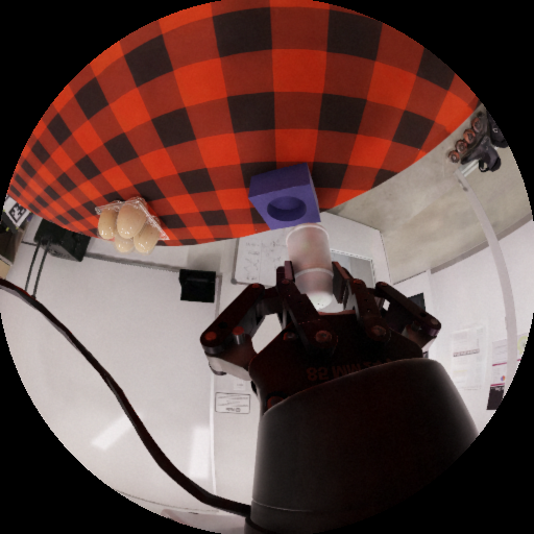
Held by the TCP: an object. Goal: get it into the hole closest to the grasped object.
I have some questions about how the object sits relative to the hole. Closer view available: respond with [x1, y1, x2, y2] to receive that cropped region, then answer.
[170, 120, 390, 340]
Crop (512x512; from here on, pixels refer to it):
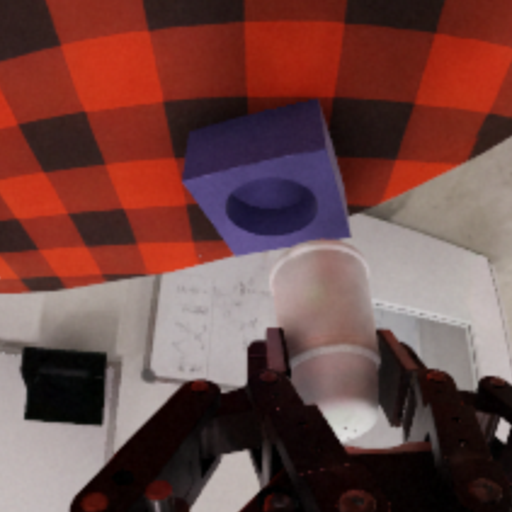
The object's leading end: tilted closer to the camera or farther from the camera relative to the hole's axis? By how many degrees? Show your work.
If it were straight, the object would be seen about 59° from end-on
It's seen about 49° from end-on
Its back end leans 59 - 49 = 10° closer to the camera, so its leading end points farther from the camera
Answer: farther, 10 degrees
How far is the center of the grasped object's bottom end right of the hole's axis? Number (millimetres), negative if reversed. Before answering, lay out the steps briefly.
Leading end at [318, 274], hole at [271, 209]
Gap along the axis ≈ 40.6 mm
Pushed straight in, it lands at [313, 202]
Its miss has a component of 41.7 px right
Scale that way ≈ 2.06 px/mm
Offset = 41.7 / 2.06 = 20.2 mm
Answer: 20.2
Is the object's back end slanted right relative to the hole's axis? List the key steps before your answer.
Leading end at [318, 274]
50 mm back along its center line: [333, 376]
If it were straight, that would be at [324, 386]
The difference has a component of 7.6 px right
At about 2.63 px/mm, that's 7.6 / 2.63 = 2.9 mm
Its back end leans asin(2.9 / 50) = 3° that way, so its leading end points left
Answer: yes
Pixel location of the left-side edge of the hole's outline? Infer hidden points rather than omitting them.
[225, 211]
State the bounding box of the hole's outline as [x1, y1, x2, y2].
[225, 177, 318, 235]
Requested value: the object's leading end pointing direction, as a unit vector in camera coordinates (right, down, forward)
[0.02, -0.84, 0.55]
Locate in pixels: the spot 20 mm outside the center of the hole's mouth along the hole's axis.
[272, 242]
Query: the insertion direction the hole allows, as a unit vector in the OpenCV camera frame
[0.04, -0.93, 0.37]
